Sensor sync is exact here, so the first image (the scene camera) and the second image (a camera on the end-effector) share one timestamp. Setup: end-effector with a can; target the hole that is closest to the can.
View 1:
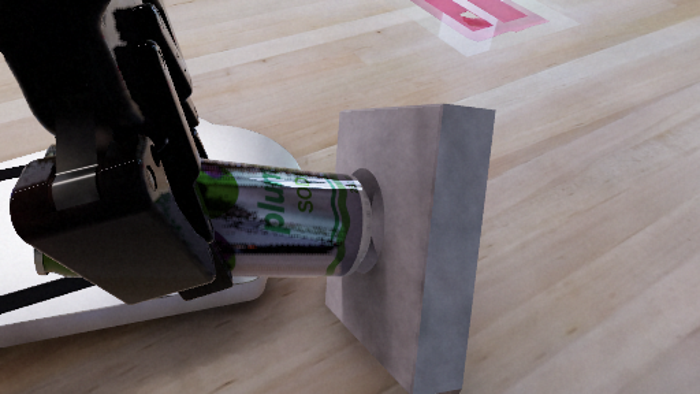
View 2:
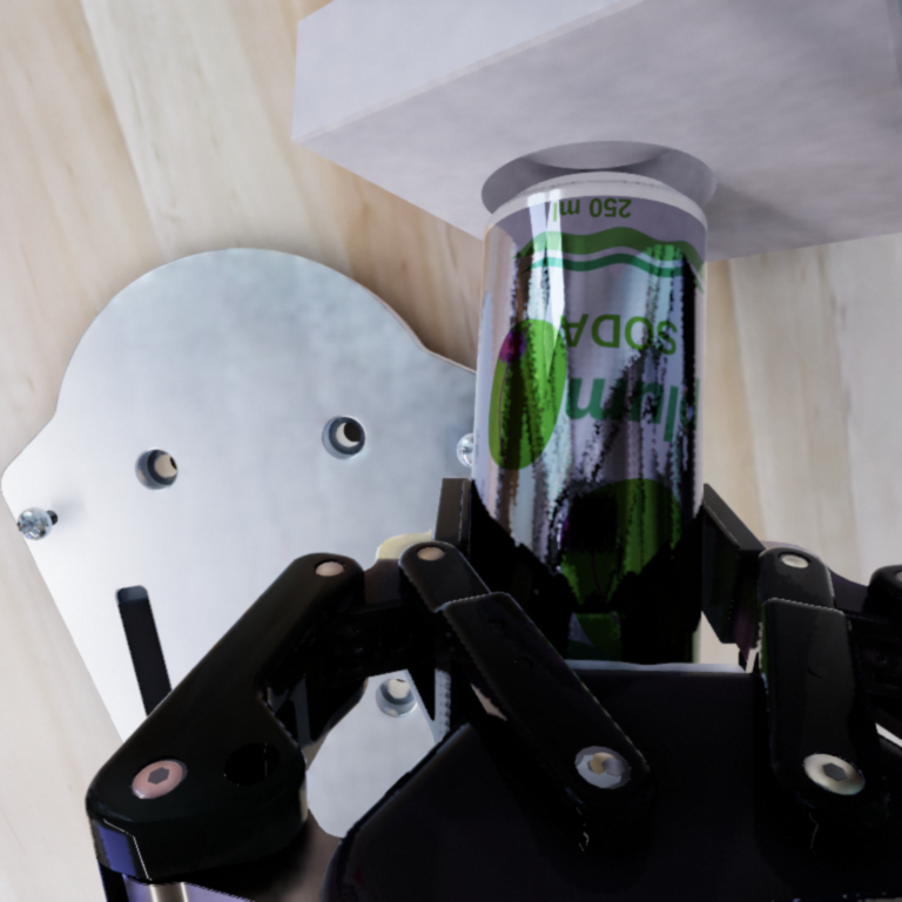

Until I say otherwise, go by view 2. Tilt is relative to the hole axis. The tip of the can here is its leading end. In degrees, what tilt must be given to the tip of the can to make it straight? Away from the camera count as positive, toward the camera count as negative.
-4°
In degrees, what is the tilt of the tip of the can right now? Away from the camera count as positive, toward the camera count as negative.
+4°
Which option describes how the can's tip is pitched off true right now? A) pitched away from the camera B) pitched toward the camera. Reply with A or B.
A
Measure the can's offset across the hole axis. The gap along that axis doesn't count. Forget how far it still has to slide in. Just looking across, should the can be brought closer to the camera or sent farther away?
closer
